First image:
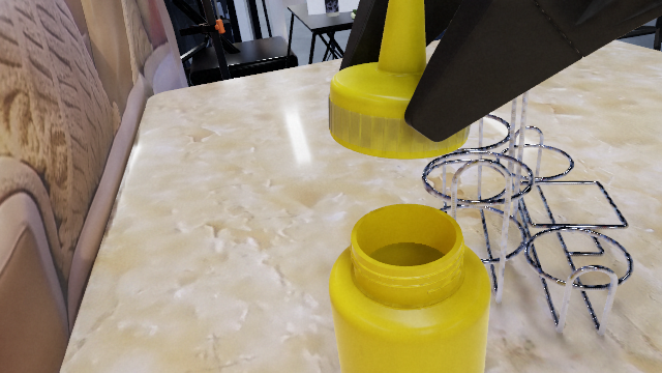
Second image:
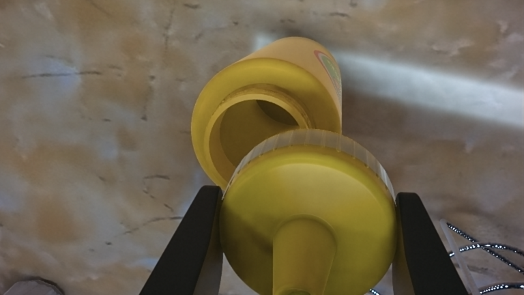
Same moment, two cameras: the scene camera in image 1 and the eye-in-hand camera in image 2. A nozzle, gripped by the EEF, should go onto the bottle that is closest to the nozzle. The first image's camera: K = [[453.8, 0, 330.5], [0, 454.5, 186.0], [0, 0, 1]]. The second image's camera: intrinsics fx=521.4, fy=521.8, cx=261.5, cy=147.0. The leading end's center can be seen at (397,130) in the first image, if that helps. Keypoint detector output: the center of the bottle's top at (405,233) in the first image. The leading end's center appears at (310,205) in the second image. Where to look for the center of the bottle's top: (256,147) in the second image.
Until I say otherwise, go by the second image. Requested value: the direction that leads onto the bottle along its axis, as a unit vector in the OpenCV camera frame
[0.14, -0.26, 0.95]
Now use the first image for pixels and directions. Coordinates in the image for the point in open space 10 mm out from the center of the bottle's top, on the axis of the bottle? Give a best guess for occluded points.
(404,202)
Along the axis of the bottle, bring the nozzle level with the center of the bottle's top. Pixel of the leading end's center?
(400,198)
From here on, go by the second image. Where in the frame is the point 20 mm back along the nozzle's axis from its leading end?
(303,251)
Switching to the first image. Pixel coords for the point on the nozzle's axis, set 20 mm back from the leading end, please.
(402,58)
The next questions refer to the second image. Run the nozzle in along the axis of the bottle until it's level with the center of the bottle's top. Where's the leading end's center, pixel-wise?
(314,175)
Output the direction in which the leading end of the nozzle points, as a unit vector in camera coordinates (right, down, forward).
[0.15, -0.36, 0.92]
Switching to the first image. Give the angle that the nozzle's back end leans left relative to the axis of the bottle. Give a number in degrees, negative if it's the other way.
-6
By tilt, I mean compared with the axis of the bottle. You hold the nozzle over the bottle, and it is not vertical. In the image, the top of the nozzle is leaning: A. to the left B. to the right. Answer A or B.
B
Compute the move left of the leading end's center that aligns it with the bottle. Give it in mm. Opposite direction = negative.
-1.1
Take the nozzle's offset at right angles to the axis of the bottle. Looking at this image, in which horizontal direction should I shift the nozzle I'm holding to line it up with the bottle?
To the right.
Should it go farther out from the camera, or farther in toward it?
Farther in toward the camera, 17.9 mm.
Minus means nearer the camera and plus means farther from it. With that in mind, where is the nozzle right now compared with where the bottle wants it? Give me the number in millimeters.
+17.9 mm
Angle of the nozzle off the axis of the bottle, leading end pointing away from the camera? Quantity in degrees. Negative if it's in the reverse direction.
-2
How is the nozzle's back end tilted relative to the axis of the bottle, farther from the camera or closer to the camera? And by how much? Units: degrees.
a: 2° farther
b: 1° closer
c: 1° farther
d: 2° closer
a
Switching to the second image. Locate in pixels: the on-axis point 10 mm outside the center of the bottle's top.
(250,157)
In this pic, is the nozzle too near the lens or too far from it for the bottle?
Too far
